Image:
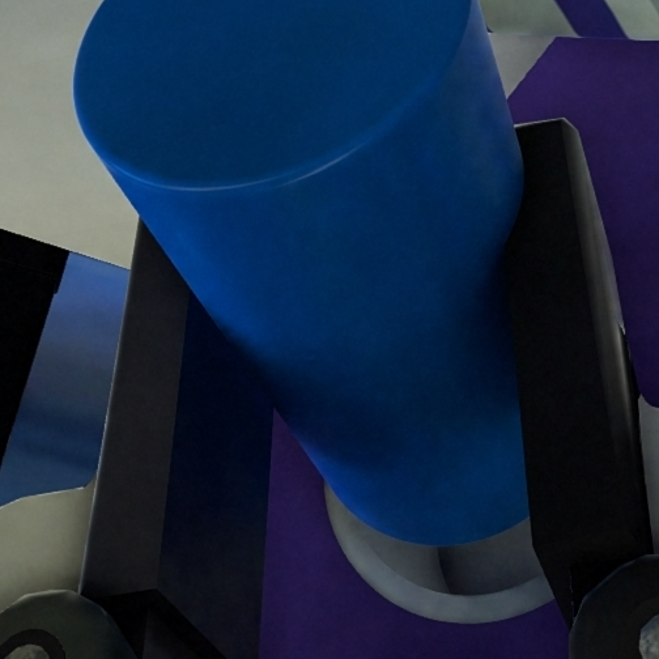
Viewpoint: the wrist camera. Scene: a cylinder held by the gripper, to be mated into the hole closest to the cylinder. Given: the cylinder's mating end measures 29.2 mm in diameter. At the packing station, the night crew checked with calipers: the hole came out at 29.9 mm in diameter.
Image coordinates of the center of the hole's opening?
[472, 451]
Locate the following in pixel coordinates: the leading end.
[447, 414]
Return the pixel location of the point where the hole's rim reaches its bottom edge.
[485, 595]
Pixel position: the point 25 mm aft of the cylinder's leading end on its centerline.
[388, 288]
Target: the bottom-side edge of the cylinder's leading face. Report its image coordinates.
[456, 548]
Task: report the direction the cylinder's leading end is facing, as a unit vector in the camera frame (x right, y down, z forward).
[0.31, 0.60, 0.73]
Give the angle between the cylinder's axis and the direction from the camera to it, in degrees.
29
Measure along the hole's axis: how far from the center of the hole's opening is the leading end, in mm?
3.7 mm
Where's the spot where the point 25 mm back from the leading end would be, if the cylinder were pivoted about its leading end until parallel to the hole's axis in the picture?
[346, 312]
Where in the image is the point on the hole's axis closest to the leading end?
[460, 439]
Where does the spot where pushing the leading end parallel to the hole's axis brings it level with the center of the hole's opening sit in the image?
[460, 426]
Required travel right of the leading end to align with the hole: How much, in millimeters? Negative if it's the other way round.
1.1
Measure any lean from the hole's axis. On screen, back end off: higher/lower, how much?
Higher, 4°
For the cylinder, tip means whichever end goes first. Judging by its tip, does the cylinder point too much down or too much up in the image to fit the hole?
down
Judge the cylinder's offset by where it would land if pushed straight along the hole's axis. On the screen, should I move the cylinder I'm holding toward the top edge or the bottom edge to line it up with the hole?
bottom
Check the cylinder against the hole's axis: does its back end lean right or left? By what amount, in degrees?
9 degrees right
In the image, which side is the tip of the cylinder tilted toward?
Left
